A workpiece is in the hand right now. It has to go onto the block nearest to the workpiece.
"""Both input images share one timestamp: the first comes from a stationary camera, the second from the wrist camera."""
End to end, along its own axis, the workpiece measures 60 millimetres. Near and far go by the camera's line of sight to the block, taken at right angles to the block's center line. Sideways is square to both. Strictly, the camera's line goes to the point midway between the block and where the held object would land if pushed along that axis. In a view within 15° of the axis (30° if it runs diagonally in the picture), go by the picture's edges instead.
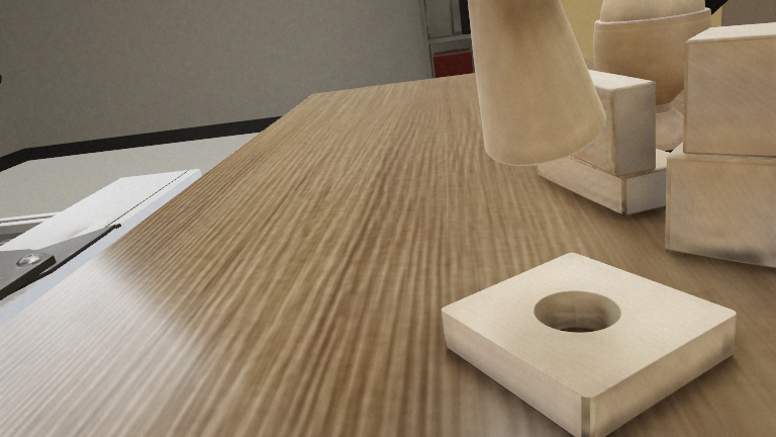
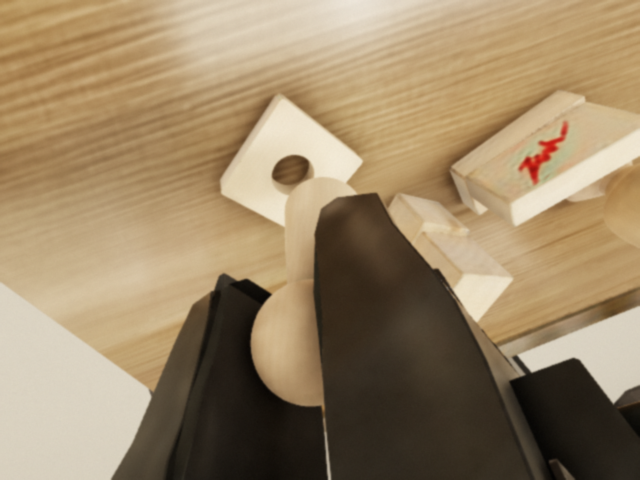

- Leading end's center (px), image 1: [543, 131]
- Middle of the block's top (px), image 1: [578, 310]
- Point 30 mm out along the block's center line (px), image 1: [574, 179]
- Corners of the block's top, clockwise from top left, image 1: [438, 308], [571, 251], [740, 311], [589, 401]
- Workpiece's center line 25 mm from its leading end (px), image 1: [514, 15]
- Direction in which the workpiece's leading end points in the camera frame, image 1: [0.35, 0.77, 0.53]
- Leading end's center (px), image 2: [323, 214]
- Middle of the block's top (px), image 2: [293, 177]
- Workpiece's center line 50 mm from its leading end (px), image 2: [311, 338]
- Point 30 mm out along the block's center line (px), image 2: [309, 214]
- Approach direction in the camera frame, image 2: [-0.25, -0.59, 0.77]
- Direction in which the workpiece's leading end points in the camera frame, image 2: [0.05, -0.50, 0.87]
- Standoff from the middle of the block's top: 39.7 mm
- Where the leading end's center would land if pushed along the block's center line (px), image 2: [298, 163]
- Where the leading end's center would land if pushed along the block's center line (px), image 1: [552, 303]

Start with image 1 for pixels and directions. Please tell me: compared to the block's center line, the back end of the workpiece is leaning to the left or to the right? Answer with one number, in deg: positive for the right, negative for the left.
-9

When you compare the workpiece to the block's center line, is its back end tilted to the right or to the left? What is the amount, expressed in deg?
Left, 9 degrees

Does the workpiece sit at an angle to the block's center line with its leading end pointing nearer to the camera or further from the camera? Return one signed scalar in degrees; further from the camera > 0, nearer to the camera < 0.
+17

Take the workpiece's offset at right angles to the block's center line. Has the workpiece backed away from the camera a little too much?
Yes

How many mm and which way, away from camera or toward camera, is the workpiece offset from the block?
2.9 mm away from the camera.

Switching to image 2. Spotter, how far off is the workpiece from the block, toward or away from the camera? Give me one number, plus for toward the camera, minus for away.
+4.6 mm

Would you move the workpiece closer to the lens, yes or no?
No
